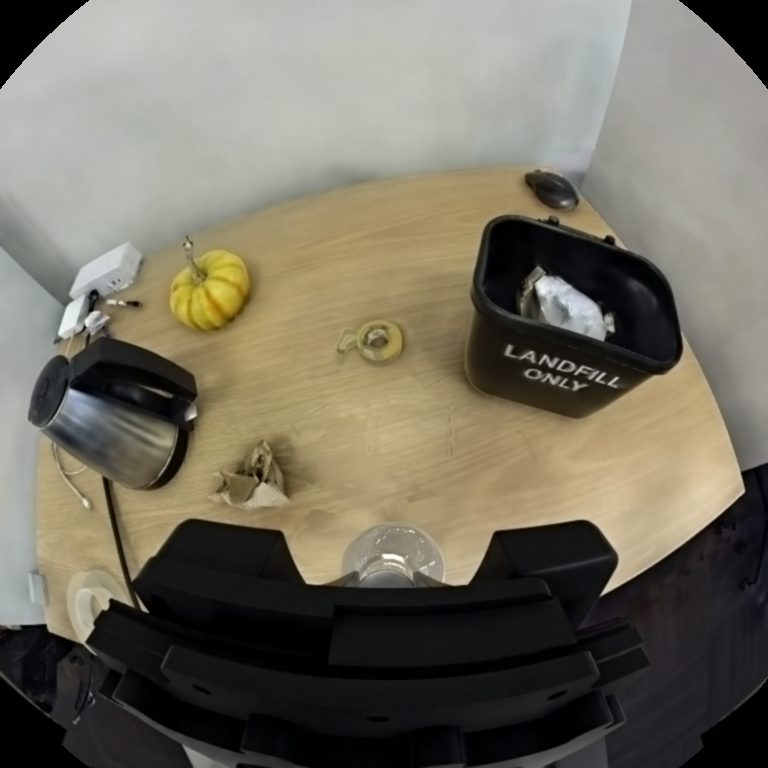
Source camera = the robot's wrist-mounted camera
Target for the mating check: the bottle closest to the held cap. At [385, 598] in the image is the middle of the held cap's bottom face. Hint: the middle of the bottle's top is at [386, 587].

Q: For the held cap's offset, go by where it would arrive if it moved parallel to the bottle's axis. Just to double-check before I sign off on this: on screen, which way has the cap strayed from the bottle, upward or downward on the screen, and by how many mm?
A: Downward, 5.2 mm

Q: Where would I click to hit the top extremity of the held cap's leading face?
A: [385, 569]

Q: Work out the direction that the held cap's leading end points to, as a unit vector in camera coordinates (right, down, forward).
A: [0.01, 0.53, 0.85]

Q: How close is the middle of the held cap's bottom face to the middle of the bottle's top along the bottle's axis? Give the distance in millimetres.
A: Hard to tell from nearly end-on: about 0 to 15 mm. A side view would help.

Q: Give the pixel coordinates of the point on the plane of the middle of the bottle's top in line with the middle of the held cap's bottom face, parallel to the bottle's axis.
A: [386, 597]
